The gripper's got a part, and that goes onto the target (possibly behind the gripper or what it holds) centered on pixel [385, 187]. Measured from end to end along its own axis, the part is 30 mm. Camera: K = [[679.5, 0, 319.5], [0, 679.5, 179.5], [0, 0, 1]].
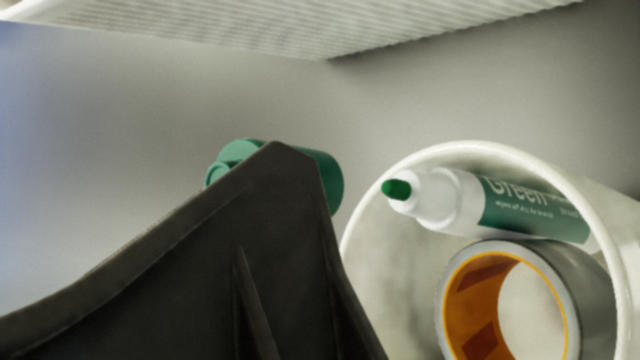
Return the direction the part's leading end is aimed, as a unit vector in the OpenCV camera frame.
[0.66, 0.04, 0.75]
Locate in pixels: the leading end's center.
(317, 187)
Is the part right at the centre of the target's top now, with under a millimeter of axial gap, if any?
No
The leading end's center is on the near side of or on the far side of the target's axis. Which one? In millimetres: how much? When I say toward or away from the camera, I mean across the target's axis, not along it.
Far side, 6.2 mm
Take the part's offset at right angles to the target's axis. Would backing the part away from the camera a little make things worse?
Yes
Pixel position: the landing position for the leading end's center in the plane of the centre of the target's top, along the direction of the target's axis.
(365, 190)
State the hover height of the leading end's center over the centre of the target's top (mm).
17.8 mm
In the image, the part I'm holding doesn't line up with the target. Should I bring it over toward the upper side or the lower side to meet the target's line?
upper
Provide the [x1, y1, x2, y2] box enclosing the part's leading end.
[291, 150, 345, 224]
